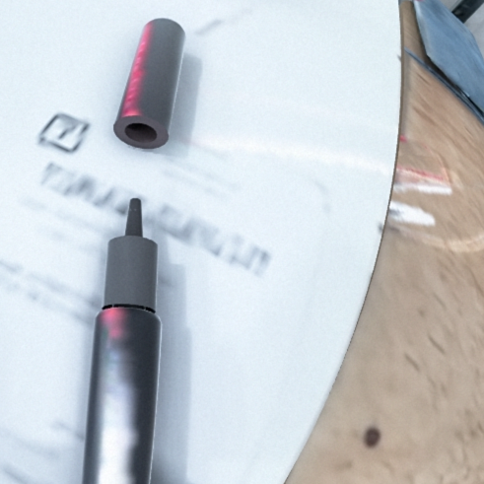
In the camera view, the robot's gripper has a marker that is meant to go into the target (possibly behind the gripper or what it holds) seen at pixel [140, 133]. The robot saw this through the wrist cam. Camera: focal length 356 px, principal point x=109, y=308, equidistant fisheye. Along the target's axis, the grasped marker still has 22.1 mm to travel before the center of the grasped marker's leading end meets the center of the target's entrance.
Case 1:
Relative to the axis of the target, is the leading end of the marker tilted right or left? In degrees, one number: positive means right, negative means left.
-8

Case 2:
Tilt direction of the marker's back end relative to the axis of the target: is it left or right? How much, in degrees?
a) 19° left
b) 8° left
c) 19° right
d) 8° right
d

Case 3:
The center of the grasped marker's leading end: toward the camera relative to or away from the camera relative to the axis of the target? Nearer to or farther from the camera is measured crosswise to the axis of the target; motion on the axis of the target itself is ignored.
toward

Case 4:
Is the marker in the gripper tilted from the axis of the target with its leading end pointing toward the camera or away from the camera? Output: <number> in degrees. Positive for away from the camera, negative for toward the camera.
6
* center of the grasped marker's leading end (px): x=135, y=200
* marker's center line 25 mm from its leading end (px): x=129, y=299
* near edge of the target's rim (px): x=142, y=123
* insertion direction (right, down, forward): [0.21, -0.97, 0.13]
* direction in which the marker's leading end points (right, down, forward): [0.08, -0.97, 0.23]
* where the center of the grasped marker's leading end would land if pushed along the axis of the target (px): x=151, y=129
